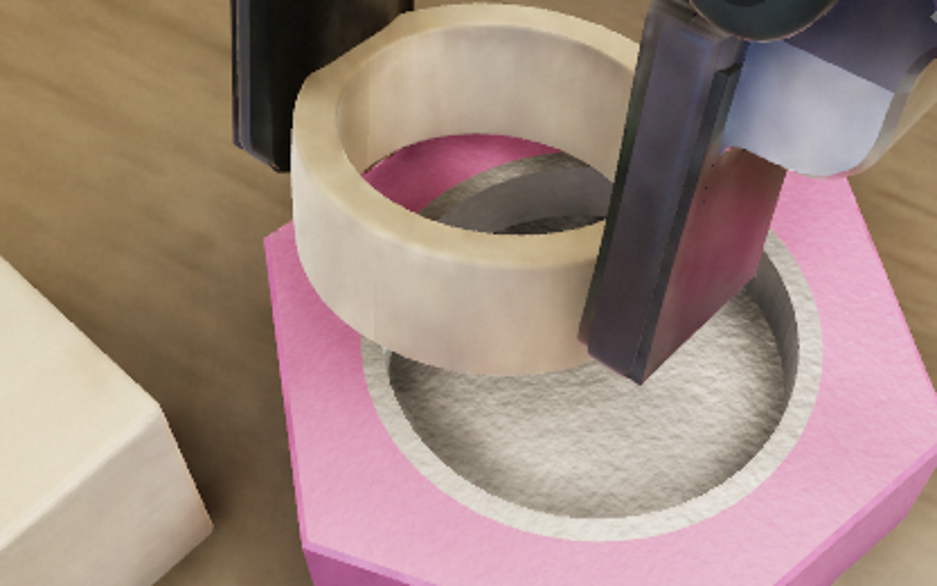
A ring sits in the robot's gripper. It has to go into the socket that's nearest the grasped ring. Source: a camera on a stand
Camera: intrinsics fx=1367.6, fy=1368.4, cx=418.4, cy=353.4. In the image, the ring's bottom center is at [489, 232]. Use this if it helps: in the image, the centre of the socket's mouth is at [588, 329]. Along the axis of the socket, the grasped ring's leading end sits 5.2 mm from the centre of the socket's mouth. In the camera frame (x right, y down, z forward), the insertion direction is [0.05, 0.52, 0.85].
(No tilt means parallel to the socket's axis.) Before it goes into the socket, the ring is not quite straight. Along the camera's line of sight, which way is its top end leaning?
Away from the camera
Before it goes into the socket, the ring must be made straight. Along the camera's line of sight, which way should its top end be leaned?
Toward the camera
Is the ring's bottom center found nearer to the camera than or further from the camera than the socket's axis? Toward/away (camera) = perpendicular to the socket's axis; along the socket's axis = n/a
further
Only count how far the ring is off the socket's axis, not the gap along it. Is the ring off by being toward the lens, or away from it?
Away from the lens, 8.2 mm.
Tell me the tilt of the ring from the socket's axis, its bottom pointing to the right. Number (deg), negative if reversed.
-4.7
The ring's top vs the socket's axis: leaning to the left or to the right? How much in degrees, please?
4.7 degrees right
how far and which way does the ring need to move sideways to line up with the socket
10.8 mm right
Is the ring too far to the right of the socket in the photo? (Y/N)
N
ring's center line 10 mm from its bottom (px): [498, 159]
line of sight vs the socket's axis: 32.4 degrees
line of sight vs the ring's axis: 47.7 degrees
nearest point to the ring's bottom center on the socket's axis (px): [591, 302]
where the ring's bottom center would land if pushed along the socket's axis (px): [490, 261]
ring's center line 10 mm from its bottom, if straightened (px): [489, 173]
